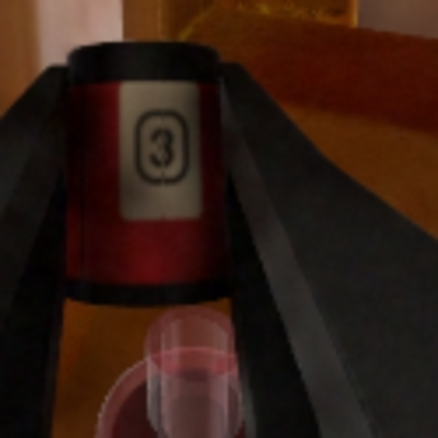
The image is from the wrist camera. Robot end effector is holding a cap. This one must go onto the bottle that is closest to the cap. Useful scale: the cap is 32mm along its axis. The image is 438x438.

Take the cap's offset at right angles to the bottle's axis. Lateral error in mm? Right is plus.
-6.2 mm

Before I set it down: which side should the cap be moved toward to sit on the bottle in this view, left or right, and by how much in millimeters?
Right, 6.2 millimeters

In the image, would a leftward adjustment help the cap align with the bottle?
No

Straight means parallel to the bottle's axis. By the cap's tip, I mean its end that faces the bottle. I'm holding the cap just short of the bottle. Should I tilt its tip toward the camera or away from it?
Away from the camera.
